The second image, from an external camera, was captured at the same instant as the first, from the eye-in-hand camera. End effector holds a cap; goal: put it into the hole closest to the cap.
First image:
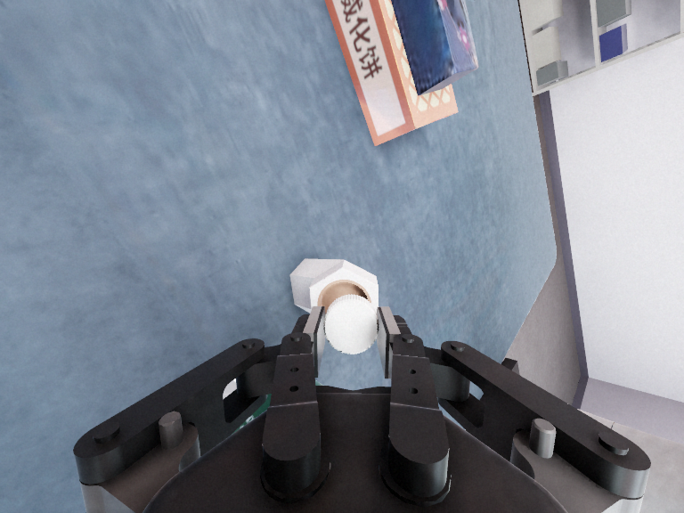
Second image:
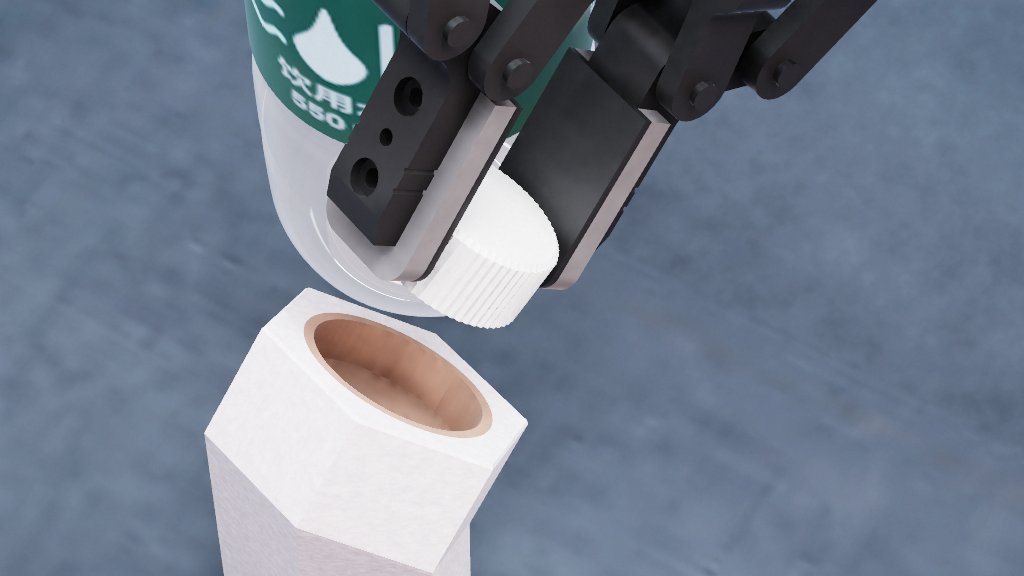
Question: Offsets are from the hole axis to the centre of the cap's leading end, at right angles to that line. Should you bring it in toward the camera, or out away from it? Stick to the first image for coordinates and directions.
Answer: Out away from it

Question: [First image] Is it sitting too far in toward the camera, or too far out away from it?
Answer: Too far in toward the camera

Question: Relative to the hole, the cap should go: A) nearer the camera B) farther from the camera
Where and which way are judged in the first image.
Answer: B

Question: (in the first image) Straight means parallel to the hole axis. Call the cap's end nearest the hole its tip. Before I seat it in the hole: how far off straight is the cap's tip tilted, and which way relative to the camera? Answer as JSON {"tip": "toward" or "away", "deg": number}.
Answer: {"tip": "away", "deg": 10}

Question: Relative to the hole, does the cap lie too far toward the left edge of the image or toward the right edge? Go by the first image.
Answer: It lies too far toward the right edge.

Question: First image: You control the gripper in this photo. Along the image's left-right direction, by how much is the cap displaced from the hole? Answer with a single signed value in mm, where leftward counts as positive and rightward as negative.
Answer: -5 mm
